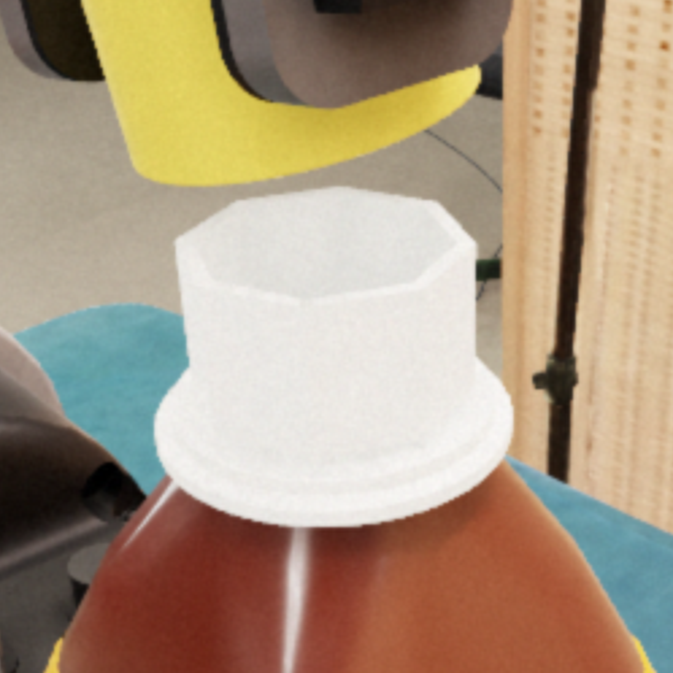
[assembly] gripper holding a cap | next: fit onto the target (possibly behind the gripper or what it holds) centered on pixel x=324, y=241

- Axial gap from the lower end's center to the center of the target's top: 8 mm
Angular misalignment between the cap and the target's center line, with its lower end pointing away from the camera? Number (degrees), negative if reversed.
-2
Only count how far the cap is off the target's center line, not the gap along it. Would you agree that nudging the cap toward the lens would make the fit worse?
No
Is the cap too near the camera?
No
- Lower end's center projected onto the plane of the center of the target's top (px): (310, 203)
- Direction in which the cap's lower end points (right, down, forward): [0.22, 0.82, 0.53]
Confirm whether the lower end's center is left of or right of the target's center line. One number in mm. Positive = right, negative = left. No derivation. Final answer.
-1
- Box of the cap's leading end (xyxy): [134, 56, 480, 187]
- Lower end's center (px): (305, 116)
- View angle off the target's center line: 67 degrees
